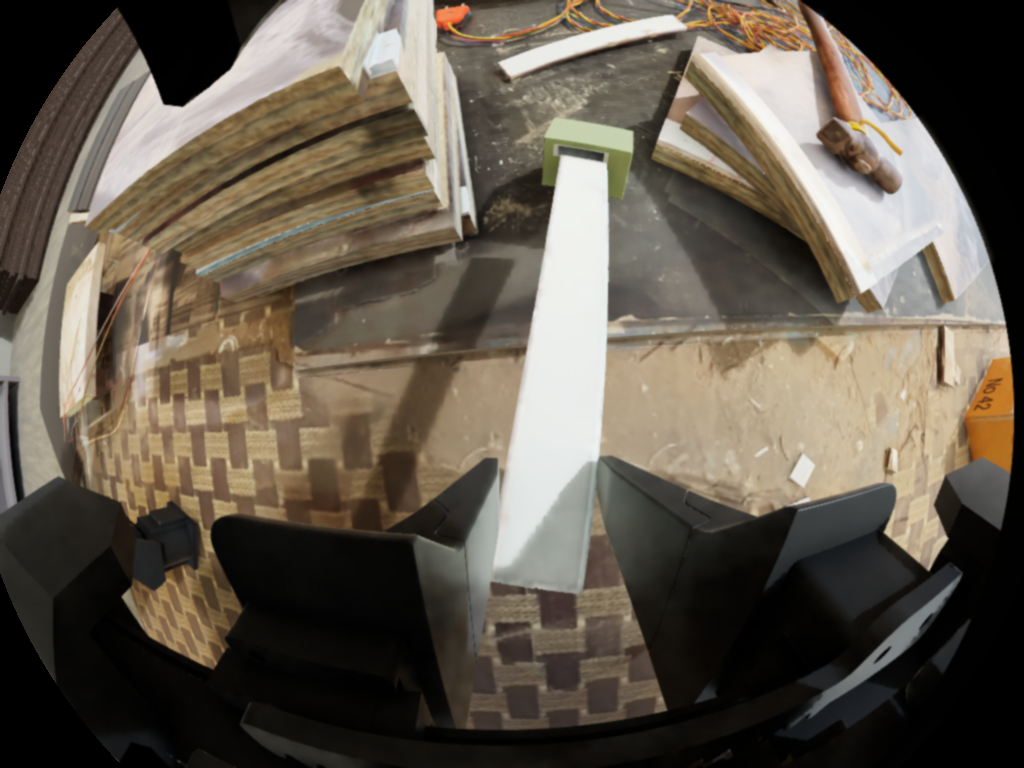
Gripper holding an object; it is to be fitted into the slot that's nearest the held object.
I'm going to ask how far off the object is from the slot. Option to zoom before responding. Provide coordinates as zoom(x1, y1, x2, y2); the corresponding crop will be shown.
zoom(490, 110, 660, 280)
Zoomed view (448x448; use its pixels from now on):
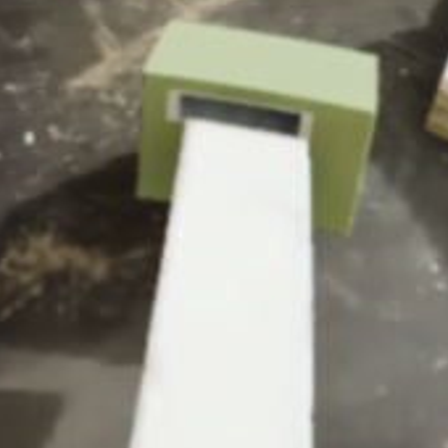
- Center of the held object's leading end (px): (245, 138)
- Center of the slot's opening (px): (238, 115)
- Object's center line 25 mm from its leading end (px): (241, 192)
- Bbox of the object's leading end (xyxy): [183, 117, 308, 160]
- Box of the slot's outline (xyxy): [177, 93, 301, 139]
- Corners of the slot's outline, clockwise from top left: (179, 93), (301, 114), (297, 139), (177, 119)
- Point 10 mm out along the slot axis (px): (233, 133)
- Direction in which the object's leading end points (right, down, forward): [0.17, -0.88, 0.45]
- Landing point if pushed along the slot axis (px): (250, 117)
